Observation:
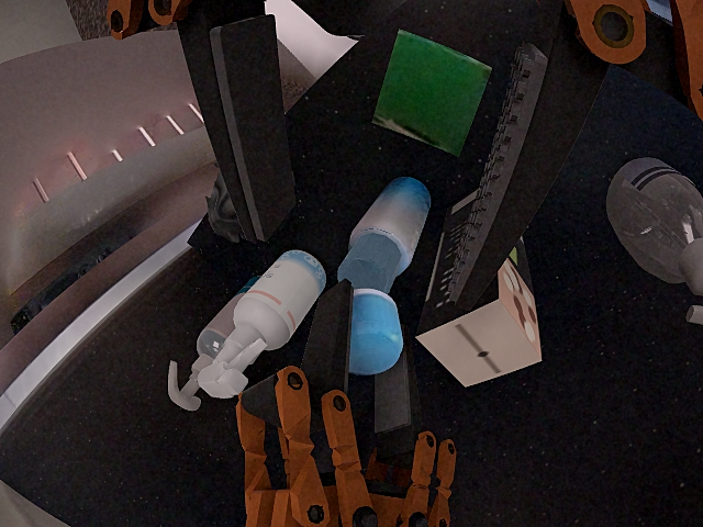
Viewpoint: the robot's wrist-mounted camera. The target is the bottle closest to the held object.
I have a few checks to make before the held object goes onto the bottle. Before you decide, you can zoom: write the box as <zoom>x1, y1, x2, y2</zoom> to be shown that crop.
<zoom>290, 200, 470, 380</zoom>
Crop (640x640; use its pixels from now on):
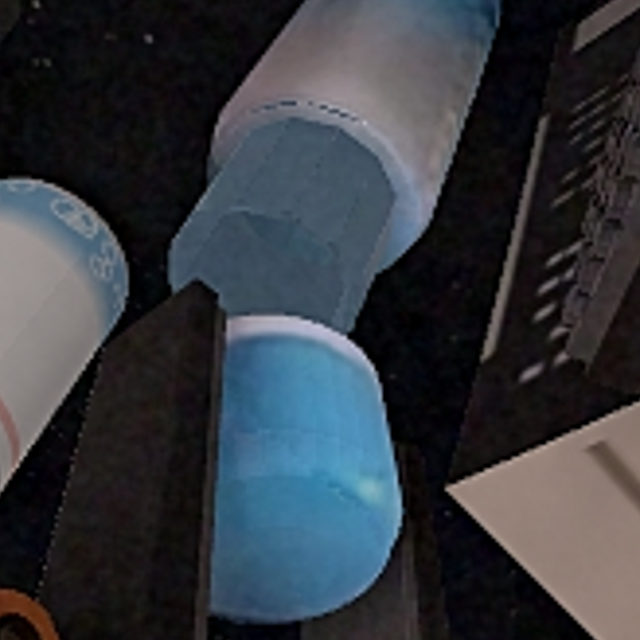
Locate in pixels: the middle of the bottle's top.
(259, 288)
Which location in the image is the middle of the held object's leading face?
(261, 410)
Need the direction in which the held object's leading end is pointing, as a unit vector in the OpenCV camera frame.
[-0.02, -0.55, 0.83]
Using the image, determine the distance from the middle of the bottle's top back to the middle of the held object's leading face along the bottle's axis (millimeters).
15
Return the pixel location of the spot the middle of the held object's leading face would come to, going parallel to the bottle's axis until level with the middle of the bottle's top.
(290, 349)
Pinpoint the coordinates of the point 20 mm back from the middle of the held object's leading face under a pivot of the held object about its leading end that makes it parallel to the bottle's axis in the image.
(217, 499)
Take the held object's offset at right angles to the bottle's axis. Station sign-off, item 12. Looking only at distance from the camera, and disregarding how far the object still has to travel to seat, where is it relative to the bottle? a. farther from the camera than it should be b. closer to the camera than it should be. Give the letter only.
a
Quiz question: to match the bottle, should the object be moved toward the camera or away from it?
Toward it
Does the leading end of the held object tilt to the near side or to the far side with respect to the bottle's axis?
Far side
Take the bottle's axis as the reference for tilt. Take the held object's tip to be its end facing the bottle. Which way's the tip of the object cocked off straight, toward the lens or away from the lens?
Away
